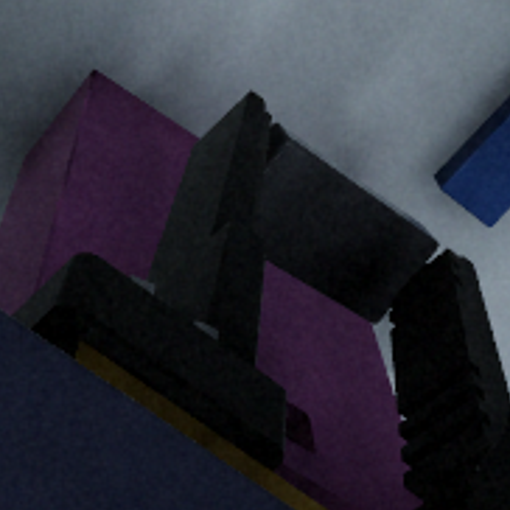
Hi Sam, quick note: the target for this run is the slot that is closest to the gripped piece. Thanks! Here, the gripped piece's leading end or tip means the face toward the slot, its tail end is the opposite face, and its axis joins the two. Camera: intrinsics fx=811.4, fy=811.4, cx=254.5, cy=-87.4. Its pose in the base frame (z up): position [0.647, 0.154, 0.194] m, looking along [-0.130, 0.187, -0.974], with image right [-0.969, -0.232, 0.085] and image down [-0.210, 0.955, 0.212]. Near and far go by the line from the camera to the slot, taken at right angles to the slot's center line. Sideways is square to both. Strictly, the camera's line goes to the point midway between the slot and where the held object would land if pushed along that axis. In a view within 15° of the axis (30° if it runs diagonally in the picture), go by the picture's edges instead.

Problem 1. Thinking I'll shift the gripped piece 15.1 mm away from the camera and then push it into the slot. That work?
Not yet. That move goes the wrong way. Swing the gripped piece's tail end 9° towards the camera, pivoting on its leading end. Turn it 13° clockwise, as seen from its tail end. Shift the gripped piece 15.1 mm towards the camera. Then slide it straight in.

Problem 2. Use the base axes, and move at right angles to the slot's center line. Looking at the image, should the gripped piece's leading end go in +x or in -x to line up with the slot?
+x

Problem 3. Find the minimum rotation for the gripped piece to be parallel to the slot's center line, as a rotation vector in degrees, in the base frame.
[-8, 3, 3]

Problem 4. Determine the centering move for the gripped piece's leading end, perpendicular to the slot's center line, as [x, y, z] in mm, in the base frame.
[6.7, -3.0, 13.3]

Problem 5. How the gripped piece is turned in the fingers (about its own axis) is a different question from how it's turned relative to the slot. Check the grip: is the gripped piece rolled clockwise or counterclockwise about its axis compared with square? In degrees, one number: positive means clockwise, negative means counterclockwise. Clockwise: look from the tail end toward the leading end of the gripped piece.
-15

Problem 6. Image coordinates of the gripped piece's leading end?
[293, 270]

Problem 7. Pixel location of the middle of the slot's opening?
[207, 372]

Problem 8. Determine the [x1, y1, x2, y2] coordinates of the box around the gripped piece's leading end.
[201, 207, 377, 328]

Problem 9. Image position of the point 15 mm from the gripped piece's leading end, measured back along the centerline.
[346, 204]

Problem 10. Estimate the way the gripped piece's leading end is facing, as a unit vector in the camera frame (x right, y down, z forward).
[-0.64, 0.77, -0.04]

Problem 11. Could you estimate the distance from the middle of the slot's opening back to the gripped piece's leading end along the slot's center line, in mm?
16.2 mm

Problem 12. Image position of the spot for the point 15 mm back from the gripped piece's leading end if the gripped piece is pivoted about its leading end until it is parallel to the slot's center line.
[345, 208]

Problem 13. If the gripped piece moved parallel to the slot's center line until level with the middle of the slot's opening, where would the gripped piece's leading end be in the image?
[238, 335]
